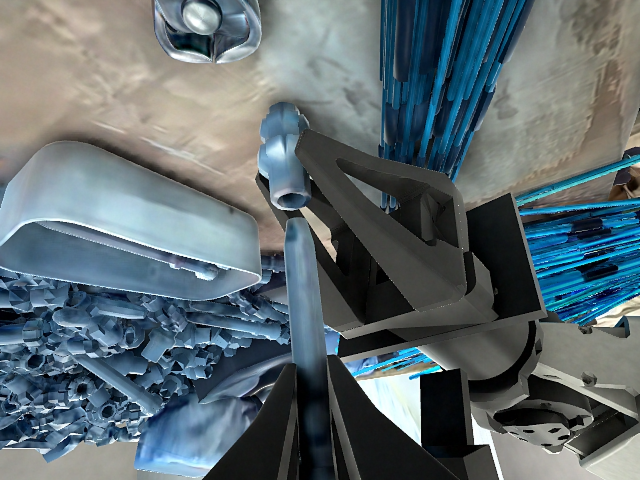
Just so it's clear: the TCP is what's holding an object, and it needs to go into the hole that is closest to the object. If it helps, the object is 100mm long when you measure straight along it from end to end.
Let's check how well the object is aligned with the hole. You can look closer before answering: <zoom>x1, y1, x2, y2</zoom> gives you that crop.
<zoom>150, 150, 390, 390</zoom>
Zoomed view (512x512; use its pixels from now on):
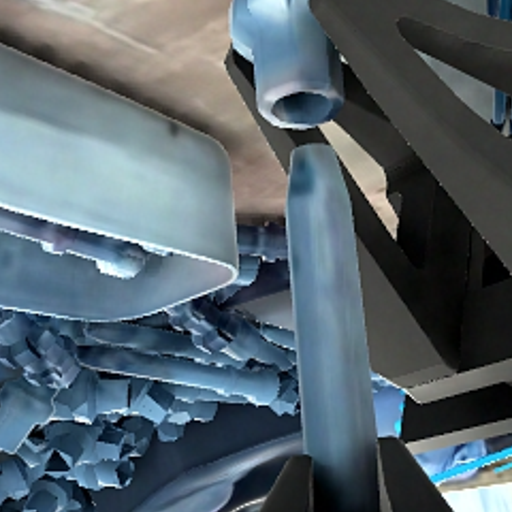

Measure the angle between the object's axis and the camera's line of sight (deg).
70°

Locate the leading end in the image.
(312, 151)

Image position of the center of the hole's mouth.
(302, 108)

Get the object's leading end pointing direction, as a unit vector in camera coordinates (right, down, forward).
[-0.11, -0.95, 0.28]

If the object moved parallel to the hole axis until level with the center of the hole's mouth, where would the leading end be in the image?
(305, 89)

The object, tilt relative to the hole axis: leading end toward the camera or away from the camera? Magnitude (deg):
toward, 8°

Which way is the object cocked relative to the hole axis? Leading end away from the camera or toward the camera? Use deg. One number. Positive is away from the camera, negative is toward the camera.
-8

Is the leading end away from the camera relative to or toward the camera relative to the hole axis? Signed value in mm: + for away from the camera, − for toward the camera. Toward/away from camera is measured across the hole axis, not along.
-5.9

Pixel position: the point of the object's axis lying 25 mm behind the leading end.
(327, 306)
